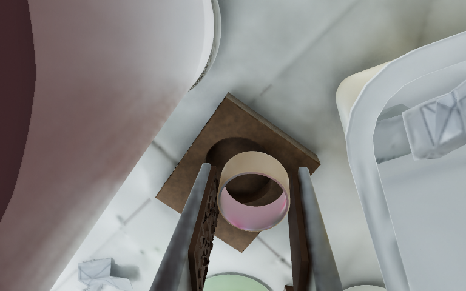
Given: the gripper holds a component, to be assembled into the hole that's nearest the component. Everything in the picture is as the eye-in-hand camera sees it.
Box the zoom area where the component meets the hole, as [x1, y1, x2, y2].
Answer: [130, 60, 330, 260]
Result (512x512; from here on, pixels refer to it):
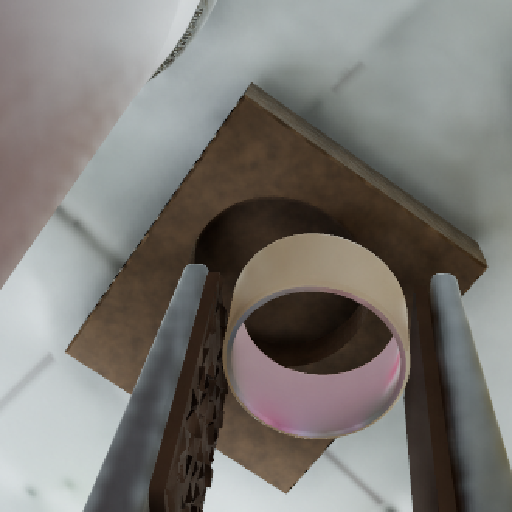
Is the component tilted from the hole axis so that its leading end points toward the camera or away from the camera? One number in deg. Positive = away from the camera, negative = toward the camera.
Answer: -7
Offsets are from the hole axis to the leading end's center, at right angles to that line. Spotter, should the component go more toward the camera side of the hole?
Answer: No
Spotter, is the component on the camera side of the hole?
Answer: Yes
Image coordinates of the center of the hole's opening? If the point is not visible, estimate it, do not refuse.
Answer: (278, 284)
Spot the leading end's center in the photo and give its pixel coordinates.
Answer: (319, 309)
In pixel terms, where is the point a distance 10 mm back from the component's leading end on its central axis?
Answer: (317, 341)
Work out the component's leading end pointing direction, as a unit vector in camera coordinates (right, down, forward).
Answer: [0.09, -0.44, 0.89]
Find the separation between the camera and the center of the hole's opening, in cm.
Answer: 16.5 cm
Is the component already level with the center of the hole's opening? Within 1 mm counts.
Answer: No
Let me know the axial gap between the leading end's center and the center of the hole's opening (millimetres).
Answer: 14
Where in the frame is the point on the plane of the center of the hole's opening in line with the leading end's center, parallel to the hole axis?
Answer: (321, 278)
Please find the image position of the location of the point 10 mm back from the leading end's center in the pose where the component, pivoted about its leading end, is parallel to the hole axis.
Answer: (318, 335)
